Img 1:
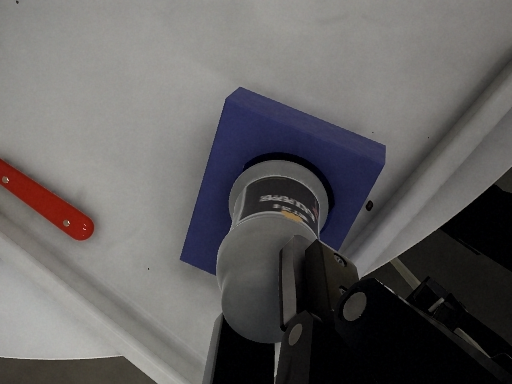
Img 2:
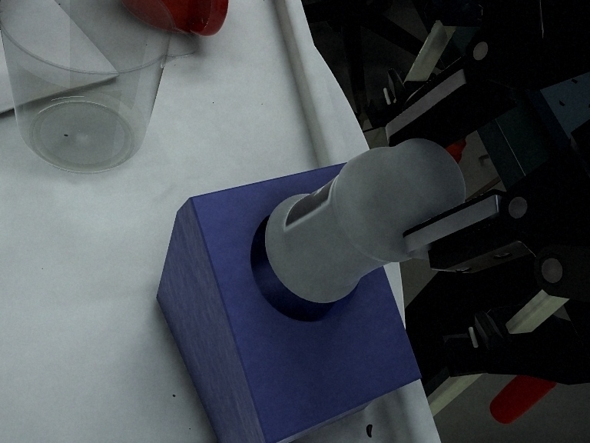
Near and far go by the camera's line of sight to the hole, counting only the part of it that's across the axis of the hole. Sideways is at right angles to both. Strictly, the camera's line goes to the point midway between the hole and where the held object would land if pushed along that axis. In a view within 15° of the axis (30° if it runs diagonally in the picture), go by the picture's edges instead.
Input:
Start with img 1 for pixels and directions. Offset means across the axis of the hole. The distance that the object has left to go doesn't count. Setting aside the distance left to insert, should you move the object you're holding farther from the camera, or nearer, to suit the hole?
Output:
Farther
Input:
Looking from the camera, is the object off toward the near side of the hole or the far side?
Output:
Near side
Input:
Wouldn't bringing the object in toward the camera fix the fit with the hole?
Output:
No
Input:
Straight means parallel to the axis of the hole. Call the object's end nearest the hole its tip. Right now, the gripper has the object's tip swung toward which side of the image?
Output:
Left
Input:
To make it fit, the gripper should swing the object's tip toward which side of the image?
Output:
Right
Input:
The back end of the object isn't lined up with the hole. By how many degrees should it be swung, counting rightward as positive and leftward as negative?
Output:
-8.4°
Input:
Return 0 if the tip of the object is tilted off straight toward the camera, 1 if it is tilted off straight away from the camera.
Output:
1
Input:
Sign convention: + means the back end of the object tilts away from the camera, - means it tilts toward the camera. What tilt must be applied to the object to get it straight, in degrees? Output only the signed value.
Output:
+4.4
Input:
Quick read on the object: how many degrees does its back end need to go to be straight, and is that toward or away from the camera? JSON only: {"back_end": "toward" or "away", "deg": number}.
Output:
{"back_end": "away", "deg": 4.4}
